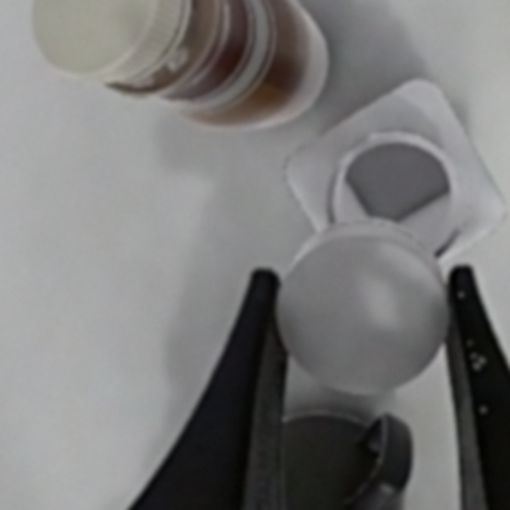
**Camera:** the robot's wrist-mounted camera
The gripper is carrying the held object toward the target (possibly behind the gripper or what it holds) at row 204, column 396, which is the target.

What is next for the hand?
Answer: Shift the held object 8 mm right and 23 mm up in the image. Then push it straight on.
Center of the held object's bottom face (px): (365, 295)
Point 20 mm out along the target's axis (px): (396, 219)
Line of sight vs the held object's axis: 21°
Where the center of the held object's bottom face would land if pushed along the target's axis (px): (366, 290)
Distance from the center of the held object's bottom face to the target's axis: 24 mm
